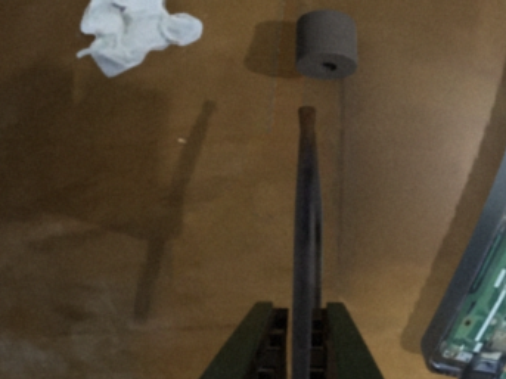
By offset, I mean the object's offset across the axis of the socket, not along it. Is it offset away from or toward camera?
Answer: Toward
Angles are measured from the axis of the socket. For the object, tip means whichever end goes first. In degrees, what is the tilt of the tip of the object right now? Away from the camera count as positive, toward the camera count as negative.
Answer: +10°
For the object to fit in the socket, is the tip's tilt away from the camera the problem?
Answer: Yes
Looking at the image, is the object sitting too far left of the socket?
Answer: Yes
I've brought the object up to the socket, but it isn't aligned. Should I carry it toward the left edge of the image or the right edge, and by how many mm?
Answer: The right edge, 5.7 mm
